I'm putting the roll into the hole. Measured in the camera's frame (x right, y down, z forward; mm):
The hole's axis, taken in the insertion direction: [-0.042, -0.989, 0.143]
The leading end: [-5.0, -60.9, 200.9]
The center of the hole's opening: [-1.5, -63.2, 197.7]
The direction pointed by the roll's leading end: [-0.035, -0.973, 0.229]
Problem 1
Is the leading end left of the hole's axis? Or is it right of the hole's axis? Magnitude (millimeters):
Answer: Left, 3.6 mm
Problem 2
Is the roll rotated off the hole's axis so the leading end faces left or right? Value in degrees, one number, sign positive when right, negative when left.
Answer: 0
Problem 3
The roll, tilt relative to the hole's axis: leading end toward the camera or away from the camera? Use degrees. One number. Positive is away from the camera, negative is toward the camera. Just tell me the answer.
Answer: 5
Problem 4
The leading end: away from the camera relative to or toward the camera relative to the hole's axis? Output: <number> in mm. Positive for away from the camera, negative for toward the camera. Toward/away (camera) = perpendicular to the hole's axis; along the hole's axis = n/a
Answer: 3.4
